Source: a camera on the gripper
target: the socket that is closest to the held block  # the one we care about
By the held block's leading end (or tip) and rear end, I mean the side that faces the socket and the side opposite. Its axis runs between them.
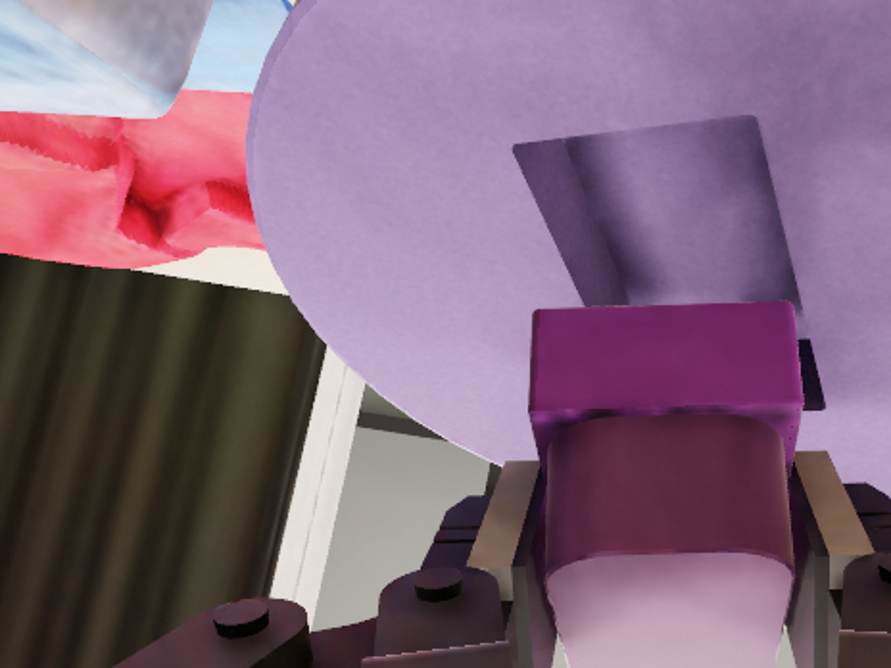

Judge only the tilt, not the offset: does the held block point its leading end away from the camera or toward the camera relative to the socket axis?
Toward
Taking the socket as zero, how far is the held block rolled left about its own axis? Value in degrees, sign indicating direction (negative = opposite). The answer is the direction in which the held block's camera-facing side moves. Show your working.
Across its leading end, its midline runs from (554, 432) to (774, 426)
Matched to the socket, that would run from (560, 445) to (773, 413)
So it's rolled about 14° right
Answer: -14
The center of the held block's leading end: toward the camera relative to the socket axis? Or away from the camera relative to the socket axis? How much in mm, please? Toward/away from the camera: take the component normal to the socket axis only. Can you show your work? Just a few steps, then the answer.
Leading end at (664, 429), socket at (685, 291)
Gap along the axis ≈ 30.2 mm
Pushed straight in, it lands at (689, 276)
Its miss has a component of 16.0 px toward the camera
Scale that way ≈ 4.18 px/mm
Offset = 16.0 / 4.18 = 3.8 mm
Answer: 3.8 mm toward
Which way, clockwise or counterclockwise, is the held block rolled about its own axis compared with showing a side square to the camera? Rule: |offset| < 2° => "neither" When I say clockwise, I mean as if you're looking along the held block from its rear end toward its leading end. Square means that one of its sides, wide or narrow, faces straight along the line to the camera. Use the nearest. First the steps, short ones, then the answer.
Across its leading end, its midline runs from (554, 432) to (774, 426)
Square to the camera, that would run from (555, 433) to (774, 426)
So it's rolled about 0°
Answer: neither
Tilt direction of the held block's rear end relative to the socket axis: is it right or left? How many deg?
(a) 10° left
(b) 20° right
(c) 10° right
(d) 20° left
c
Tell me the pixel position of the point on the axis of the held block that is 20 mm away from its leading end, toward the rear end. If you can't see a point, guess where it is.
(668, 558)
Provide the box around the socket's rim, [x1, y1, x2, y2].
[509, 113, 827, 418]
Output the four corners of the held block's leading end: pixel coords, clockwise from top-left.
(531, 305), (794, 298), (760, 519), (572, 524)
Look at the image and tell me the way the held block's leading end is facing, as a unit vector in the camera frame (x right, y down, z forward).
[-0.02, -0.86, 0.51]
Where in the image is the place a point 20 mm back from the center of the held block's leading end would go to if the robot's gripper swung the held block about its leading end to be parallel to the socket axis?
(644, 551)
